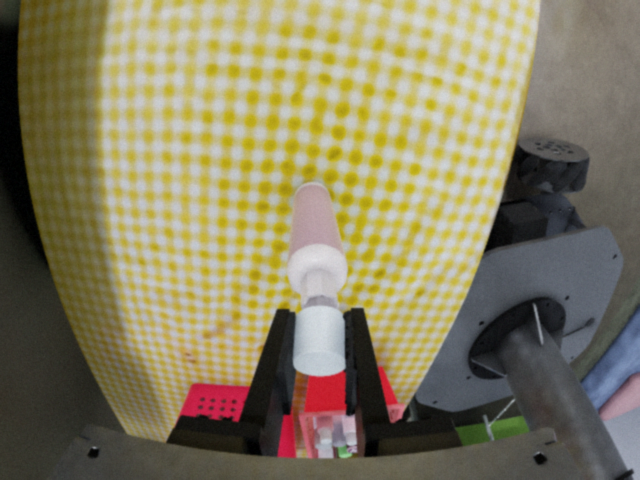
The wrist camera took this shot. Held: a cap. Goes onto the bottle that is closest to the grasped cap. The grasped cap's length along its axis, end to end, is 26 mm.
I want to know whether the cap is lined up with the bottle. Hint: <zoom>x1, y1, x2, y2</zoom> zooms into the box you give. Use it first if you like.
<zoom>270, 270, 380, 380</zoom>
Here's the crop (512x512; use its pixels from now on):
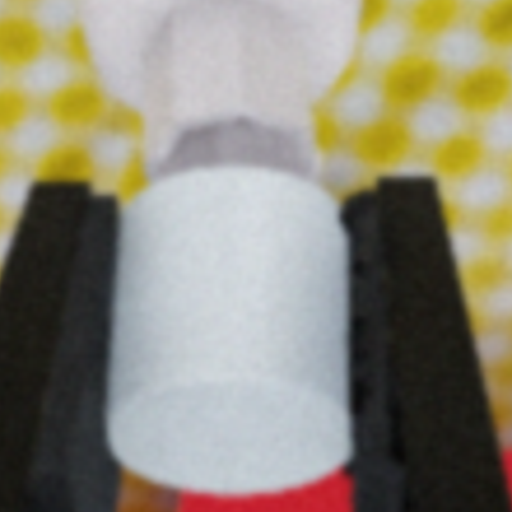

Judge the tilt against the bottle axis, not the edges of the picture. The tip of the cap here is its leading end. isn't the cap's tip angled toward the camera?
yes

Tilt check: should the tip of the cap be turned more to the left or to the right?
left

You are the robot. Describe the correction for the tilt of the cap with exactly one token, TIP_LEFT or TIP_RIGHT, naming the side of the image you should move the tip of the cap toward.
TIP_LEFT
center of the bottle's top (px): x=233, y=174
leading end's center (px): x=234, y=235
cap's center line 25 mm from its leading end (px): x=231, y=435
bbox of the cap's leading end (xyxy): [117, 163, 351, 298]
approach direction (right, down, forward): [-0.04, -0.51, 0.86]
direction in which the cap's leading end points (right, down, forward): [0.01, -0.65, 0.76]

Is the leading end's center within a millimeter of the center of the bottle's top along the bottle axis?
no
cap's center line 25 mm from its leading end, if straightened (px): x=245, y=411
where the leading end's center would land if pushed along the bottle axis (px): x=230, y=173
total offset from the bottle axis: 0.4 mm
